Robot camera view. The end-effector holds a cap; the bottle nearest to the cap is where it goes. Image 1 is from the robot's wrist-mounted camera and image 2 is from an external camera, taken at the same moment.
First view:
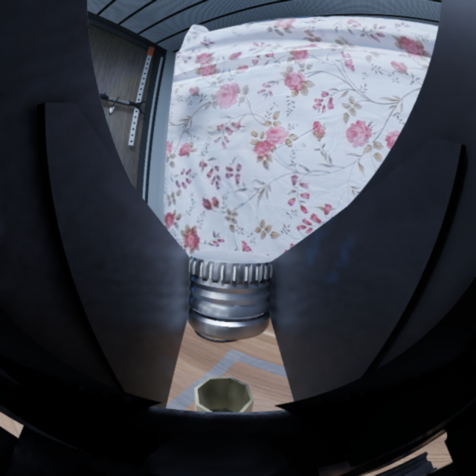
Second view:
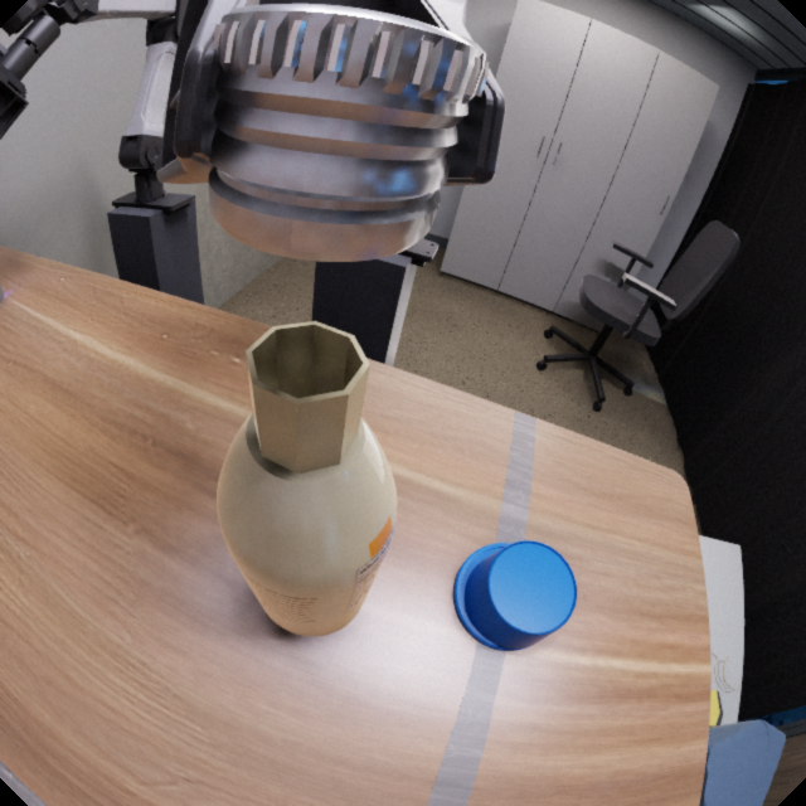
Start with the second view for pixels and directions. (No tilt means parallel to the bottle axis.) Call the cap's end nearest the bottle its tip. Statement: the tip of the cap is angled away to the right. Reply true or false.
false
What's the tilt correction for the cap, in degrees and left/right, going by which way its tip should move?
2° right
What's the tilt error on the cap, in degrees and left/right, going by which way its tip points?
2° left
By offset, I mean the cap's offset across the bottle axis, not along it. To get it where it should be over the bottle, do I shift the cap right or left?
left
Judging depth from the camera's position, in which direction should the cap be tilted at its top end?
Away from the camera's position
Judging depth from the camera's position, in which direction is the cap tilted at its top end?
Toward the camera's position
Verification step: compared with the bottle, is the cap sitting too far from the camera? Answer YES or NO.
NO
